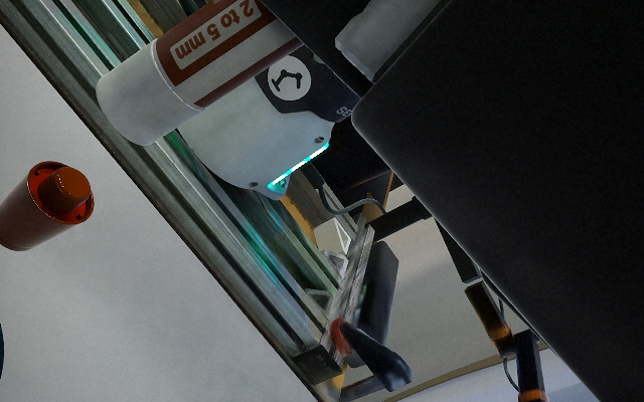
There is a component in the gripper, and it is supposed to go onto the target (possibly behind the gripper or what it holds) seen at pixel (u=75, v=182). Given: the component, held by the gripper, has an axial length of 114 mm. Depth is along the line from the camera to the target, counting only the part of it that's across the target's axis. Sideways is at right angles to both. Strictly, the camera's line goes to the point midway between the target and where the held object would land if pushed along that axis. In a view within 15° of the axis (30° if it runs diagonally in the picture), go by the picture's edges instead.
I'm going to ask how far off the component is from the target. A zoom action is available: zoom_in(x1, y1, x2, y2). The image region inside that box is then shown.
zoom_in(0, 0, 390, 390)
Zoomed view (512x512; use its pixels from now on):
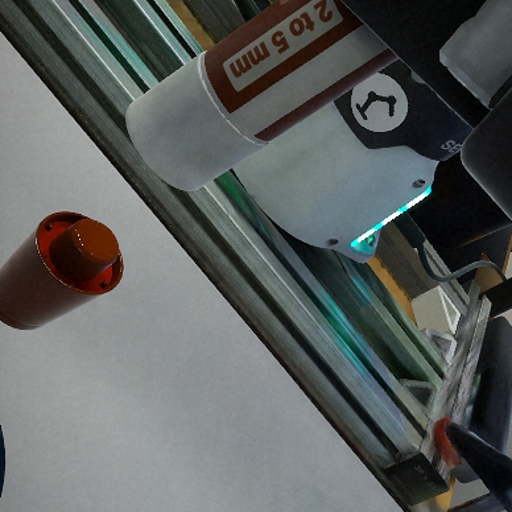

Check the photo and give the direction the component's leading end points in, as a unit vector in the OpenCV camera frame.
[-0.84, 0.45, 0.30]

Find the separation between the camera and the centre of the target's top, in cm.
15.6 cm

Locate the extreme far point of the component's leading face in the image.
[185, 132]

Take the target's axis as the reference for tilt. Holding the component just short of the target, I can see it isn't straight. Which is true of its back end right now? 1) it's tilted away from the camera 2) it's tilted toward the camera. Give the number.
1

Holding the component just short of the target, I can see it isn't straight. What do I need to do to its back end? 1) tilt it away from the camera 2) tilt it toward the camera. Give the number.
2

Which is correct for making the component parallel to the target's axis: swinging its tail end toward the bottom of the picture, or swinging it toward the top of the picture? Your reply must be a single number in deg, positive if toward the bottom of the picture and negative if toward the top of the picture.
-4.0

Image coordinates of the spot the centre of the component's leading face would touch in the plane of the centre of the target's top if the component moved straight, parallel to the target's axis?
[69, 225]

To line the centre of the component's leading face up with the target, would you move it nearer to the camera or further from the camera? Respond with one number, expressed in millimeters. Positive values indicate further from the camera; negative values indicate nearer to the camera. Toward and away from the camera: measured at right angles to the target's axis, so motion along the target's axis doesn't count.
3.0

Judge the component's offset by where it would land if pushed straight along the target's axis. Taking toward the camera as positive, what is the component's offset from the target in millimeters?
3.0 mm

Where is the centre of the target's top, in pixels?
[98, 239]

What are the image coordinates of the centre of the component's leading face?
[166, 146]

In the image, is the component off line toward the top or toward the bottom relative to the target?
Toward the top

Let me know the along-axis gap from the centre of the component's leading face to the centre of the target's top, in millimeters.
29.0

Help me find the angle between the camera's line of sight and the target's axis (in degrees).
46.6
